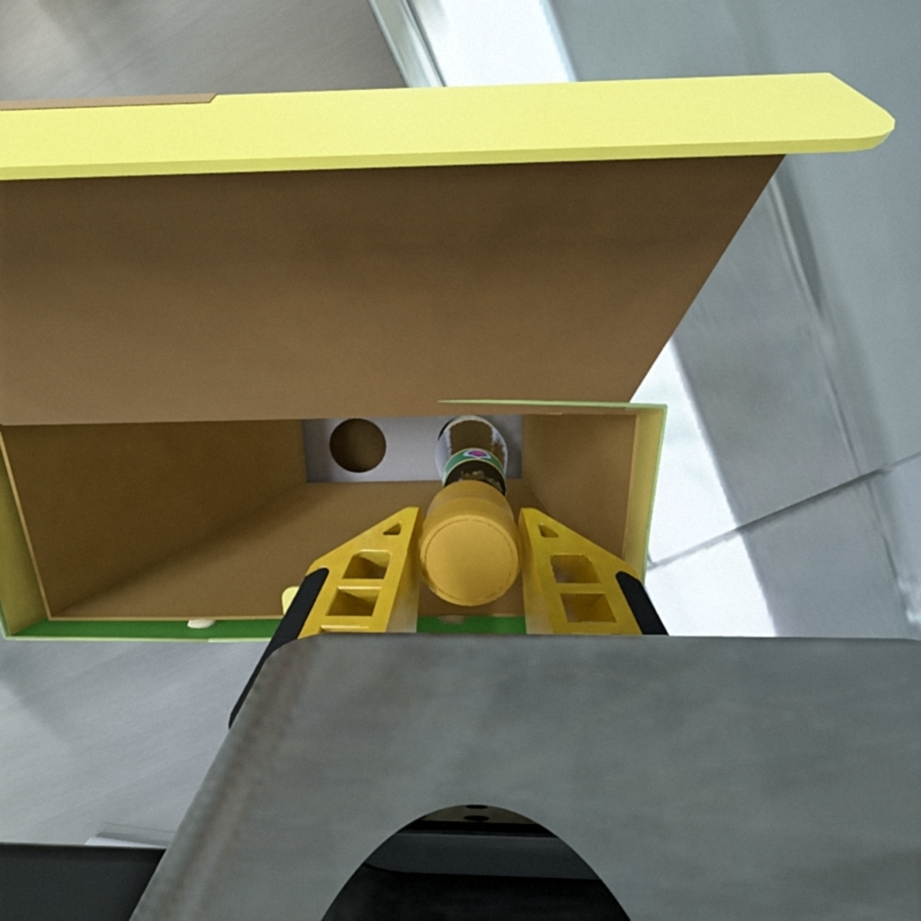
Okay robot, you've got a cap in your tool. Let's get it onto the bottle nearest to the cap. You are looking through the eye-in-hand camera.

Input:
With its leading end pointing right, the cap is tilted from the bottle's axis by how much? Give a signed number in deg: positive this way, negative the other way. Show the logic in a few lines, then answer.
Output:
Leading end at (469, 521)
30 mm back along its center line: (468, 555)
If it were straight, that would be at (470, 554)
The difference has a component of 2.0 px left
At about 3.2 px/mm, that's 2.0 / 3.2 = 0.6 mm
Its tail end leans asin(0.6 / 30) = 1° that way, so its leading end points right
So: +1
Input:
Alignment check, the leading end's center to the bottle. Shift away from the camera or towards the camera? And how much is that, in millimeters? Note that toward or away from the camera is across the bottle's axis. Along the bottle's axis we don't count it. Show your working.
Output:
Leading end at (469, 521), bottle at (476, 507)
Gap along the axis ≈ 25.0 mm
Pushed straight on, it lands at (469, 502)
Its miss has a component of 5.5 px towards the camera
Scale that way ≈ 2.07 px/mm
Offset = 5.5 / 2.07 = 2.7 mm
So: away, 2.7 mm
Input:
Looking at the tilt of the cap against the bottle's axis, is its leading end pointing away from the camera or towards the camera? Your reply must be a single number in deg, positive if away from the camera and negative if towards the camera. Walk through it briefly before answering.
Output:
If it were straight, the cap would be seen about 20° from end-on
It's seen about 21° from end-on
Its tail end leans 21 - 20 = 1° away from the camera, so its leading end points towards the camera
So: -1
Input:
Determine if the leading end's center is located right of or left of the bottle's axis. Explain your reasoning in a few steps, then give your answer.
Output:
Leading end at (469, 521), bottle at (476, 507)
Gap along the axis ≈ 25.0 mm
Pushed straight on, it lands at (469, 502)
Its miss has a component of 7.0 px left
Scale that way ≈ 2.15 px/mm
Offset = 7.0 / 2.15 = 3.3 mm
So: left
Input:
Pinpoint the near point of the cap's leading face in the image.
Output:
(466, 479)
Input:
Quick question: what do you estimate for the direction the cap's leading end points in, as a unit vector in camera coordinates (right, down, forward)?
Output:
[0.03, -0.19, 0.98]
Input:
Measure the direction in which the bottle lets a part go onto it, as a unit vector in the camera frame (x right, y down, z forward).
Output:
[0.01, -0.18, 0.98]
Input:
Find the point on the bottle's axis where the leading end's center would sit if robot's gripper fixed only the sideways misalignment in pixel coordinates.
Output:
(478, 527)
